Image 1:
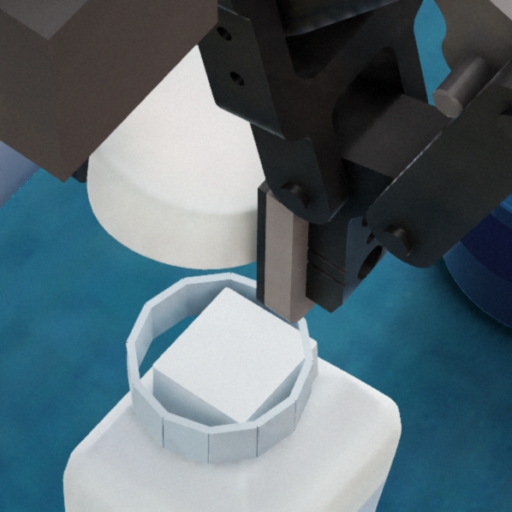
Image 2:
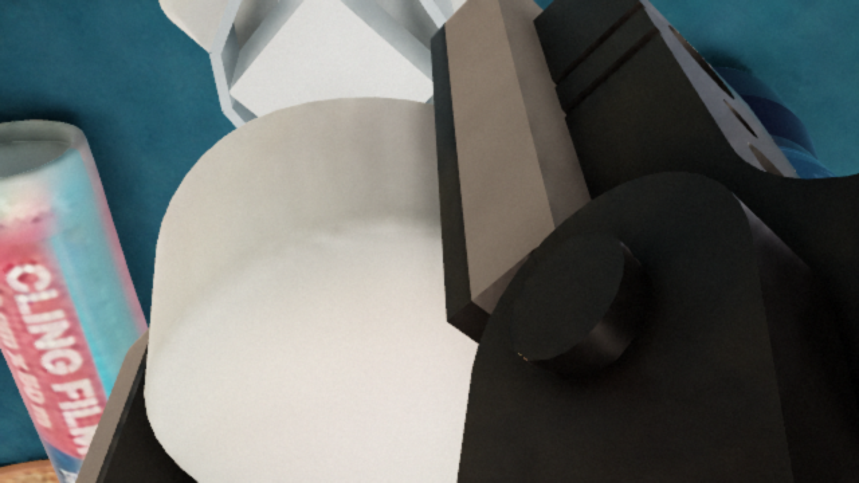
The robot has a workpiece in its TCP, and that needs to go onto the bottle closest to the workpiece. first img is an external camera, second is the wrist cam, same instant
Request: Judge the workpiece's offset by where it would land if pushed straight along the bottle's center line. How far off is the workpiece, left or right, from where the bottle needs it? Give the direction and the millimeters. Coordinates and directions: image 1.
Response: 3.6 mm left
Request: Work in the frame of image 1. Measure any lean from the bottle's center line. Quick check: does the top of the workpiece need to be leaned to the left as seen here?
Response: Yes.
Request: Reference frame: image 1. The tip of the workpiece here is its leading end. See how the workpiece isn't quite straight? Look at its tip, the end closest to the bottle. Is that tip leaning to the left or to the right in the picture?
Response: Left
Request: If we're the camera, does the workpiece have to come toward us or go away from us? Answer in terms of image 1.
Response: toward us
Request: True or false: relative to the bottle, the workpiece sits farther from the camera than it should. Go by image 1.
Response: True
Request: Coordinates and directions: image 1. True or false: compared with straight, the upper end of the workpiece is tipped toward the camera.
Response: False
